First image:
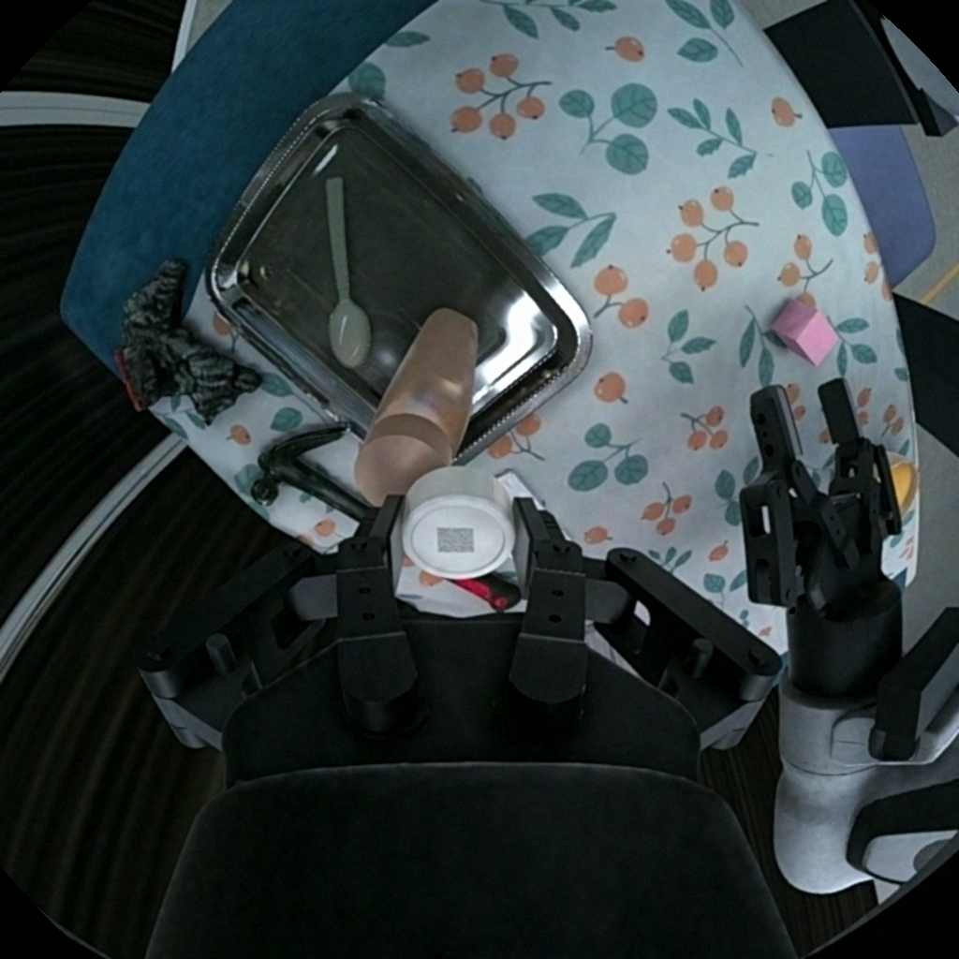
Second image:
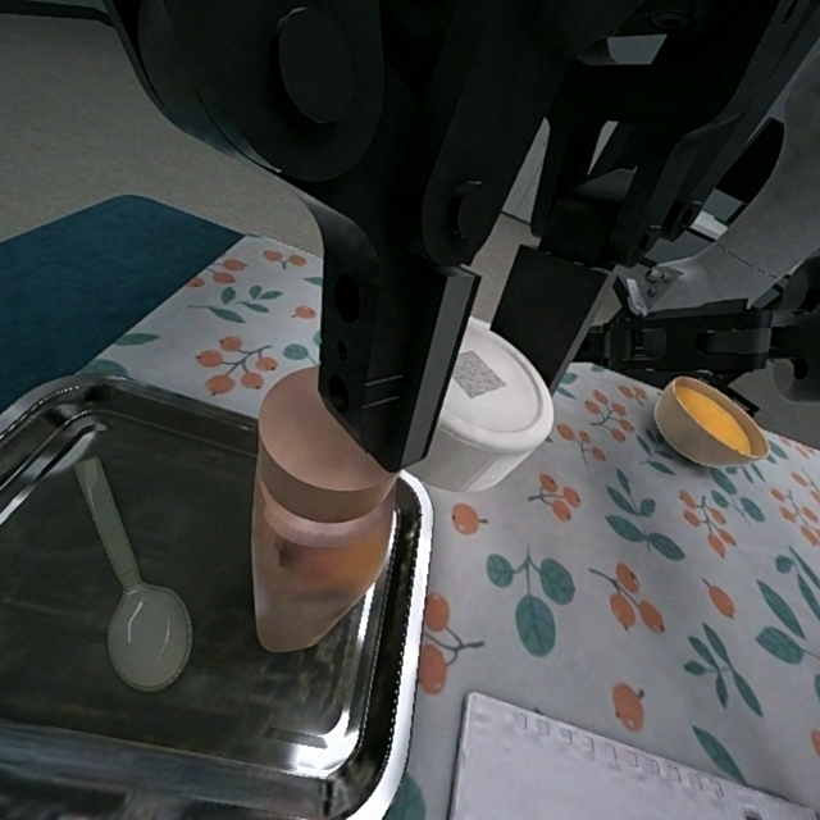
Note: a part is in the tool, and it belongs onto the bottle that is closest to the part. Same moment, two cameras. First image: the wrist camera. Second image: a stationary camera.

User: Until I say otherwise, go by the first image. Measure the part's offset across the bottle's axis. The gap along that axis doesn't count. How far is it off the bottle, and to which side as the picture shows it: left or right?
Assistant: 23.9 mm to the right
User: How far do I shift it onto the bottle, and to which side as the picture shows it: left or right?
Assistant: 23.9 mm to the left
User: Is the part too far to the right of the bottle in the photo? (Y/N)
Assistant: Y
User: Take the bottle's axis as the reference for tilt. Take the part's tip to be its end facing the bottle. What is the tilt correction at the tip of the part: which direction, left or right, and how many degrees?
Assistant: Right, 3°
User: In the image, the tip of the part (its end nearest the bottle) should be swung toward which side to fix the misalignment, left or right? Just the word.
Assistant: right
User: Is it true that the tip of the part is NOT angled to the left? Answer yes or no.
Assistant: no
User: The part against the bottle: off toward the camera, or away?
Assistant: away
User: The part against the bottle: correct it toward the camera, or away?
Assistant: toward the camera
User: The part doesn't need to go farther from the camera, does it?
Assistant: No, it doesn't.
